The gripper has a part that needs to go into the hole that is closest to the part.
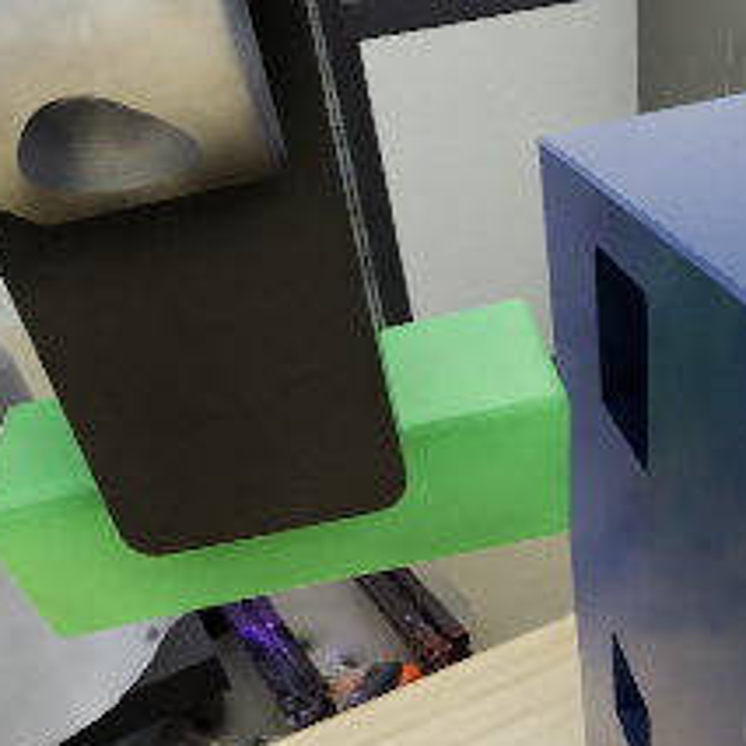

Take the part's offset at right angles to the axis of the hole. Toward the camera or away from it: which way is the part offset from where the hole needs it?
Toward

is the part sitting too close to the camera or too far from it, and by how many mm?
too close to the camera, 4 mm

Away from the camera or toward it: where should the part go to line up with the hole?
Away from it

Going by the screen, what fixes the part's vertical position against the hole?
Bring it higher
